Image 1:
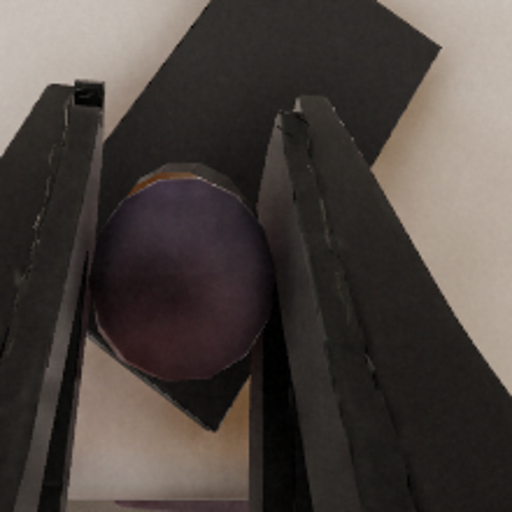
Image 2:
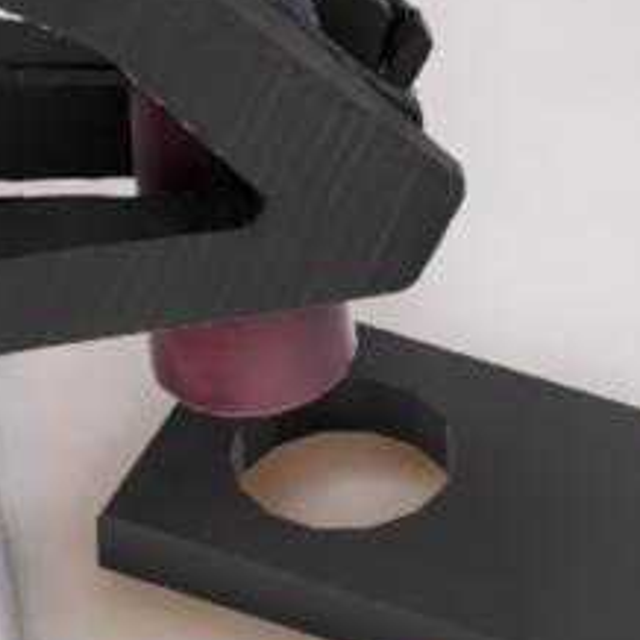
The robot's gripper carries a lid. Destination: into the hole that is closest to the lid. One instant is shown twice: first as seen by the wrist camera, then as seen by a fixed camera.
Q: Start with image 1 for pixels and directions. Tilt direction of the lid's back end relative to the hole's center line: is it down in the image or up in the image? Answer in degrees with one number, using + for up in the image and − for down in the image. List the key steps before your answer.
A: Leading end at (166, 292)
30 mm back along its center line: (181, 276)
If it were straight, that would be at (233, 261)
The difference has a component of 15.9 px down in the image
At about 13.29 px/mm, that's 15.9 / 13.29 = 1.2 mm
Its back end leans asin(1.2 / 30) = 2° that way, so its leading end points up in the image
Answer: -2
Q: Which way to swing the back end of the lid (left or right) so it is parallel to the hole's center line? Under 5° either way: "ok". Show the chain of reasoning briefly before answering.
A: Leading end at (166, 292)
30 mm back along its center line: (181, 276)
If it were straight, that would be at (233, 261)
The difference has a component of 51.5 px left
At about 12.36 px/mm, that's 51.5 / 12.36 = 4.2 mm
Its back end leans asin(4.2 / 30) = 8° that way, so its leading end points right
Answer: right
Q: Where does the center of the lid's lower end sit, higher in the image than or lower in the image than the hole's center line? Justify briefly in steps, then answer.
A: Leading end at (166, 292), hole at (187, 239)
Gap along the axis ≈ 7.4 mm
Pushed straight in, it lands at (154, 297)
Its miss has a component of 58.9 px down in the image
Scale that way ≈ 8.99 px/mm
Offset = 58.9 / 8.99 = 6.6 mm
Answer: lower
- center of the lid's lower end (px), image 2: (253, 362)
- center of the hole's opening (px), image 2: (343, 452)
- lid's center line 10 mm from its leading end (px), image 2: (243, 260)
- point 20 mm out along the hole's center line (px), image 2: (341, 268)
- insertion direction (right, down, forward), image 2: [-0.02, 0.73, 0.69]
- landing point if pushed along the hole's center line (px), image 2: (255, 430)
